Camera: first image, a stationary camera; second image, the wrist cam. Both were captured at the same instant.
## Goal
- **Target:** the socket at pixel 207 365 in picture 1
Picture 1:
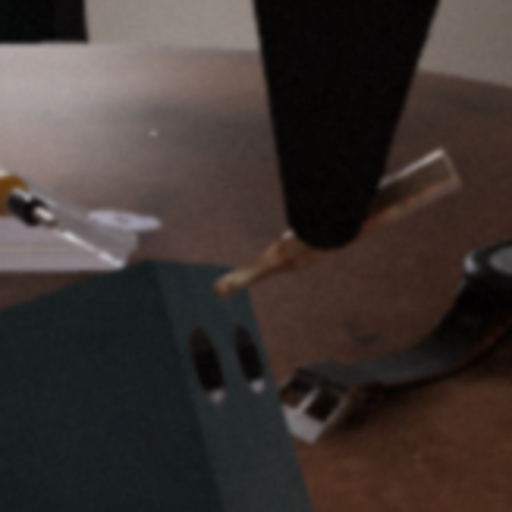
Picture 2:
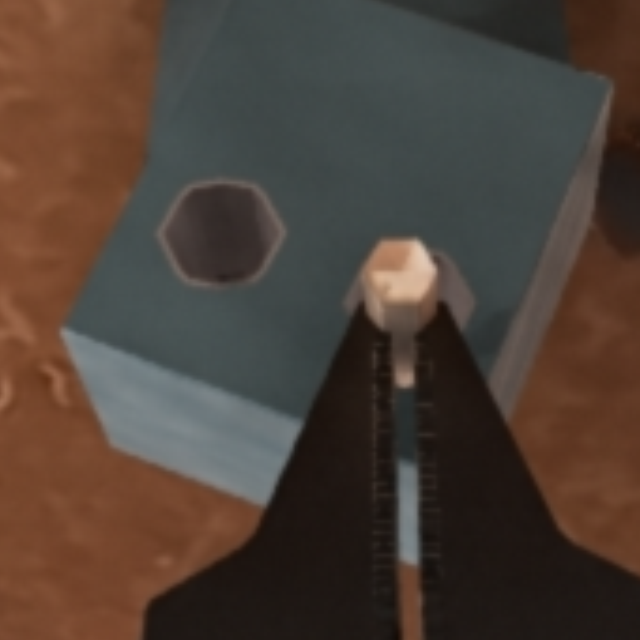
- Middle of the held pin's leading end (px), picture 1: (219,291)
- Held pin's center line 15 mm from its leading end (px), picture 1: (336,229)
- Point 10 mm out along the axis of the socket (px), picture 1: (289,339)
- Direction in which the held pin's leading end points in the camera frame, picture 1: [-0.84, 0.46, 0.29]
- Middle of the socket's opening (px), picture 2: (409,302)
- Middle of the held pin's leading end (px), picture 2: (405,372)
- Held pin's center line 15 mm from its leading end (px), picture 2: (402,325)
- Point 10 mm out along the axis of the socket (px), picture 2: (408,247)
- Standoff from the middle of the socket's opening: 5 mm
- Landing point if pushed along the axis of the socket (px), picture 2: (406,394)
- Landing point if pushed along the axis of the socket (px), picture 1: (181,303)
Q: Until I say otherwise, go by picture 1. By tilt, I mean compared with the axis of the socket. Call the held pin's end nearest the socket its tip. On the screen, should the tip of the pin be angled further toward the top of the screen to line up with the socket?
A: Yes
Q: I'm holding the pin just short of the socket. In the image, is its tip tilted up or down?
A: Down
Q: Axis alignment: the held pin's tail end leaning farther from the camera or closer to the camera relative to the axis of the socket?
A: Closer
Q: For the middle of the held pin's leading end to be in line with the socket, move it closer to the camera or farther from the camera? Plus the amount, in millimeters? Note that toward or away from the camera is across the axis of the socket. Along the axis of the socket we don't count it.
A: 2 mm farther
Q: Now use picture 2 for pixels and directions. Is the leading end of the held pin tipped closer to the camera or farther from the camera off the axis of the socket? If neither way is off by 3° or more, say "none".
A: Farther
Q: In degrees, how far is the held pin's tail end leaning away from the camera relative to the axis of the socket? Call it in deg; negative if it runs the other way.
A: -9
